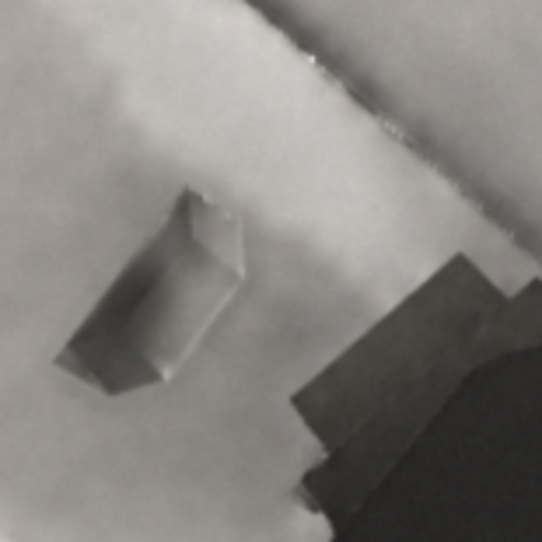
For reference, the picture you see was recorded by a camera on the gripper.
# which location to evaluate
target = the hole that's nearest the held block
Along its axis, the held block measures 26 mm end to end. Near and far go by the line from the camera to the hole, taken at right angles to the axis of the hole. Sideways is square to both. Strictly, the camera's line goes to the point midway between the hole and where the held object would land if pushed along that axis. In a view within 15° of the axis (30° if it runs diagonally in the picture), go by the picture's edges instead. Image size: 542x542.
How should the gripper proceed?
Swing the held block's rear end 8° up in the image, pivoting on its leading end. Shift the held block 9.1 mm down in the image and 1.2 mm towards the camera. Then slide it straight in.
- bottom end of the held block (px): (403, 357)
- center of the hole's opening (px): (162, 302)
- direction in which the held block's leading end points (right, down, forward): [-0.43, -0.47, 0.77]
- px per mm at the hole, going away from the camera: 9.9
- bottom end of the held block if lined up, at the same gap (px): (313, 443)
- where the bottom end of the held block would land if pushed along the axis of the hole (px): (240, 231)
